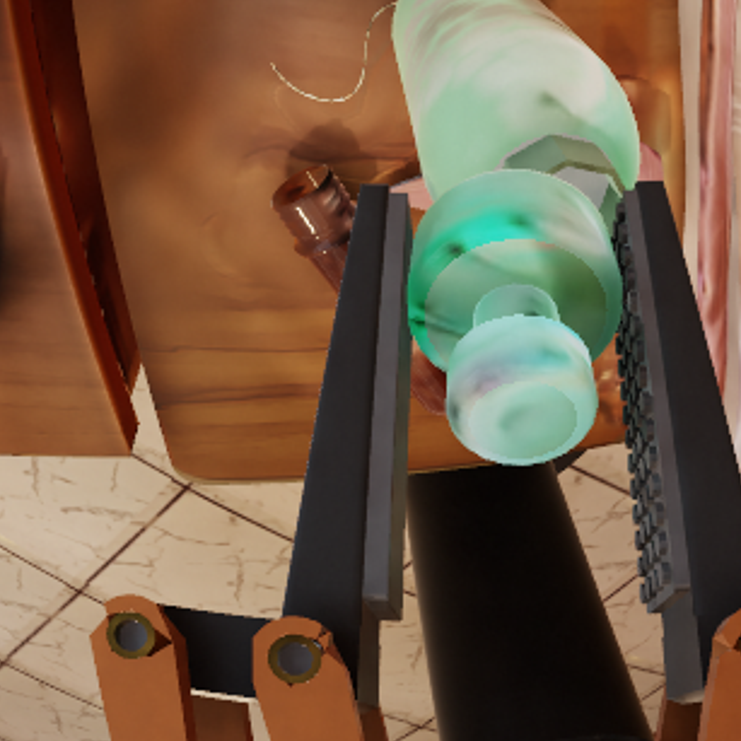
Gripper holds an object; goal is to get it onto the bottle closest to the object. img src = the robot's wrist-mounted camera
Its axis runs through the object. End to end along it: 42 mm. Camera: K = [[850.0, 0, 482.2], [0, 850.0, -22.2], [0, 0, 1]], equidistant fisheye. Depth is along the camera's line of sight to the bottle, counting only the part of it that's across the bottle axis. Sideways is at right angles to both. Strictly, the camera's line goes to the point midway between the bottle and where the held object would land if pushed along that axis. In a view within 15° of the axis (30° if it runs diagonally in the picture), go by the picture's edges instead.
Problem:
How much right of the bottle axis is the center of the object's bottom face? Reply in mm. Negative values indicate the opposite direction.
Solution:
-13

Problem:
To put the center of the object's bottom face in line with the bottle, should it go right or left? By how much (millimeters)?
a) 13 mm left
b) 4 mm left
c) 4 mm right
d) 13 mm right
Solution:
d

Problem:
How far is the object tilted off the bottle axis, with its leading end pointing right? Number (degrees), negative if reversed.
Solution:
9

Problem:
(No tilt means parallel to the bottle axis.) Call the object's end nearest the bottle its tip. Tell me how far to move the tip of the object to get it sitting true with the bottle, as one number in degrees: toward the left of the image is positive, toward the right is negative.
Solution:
9°

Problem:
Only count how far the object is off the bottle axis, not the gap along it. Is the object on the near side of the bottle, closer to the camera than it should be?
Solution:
Yes
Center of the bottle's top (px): [570, 221]
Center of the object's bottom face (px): [511, 256]
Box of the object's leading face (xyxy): [412, 167, 610, 335]
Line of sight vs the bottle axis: 31°
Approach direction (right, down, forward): [-0.16, -0.19, 0.97]
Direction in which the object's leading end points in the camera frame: [-0.01, -0.21, 0.98]
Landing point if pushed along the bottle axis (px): [485, 191]
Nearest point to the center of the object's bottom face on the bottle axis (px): [607, 287]
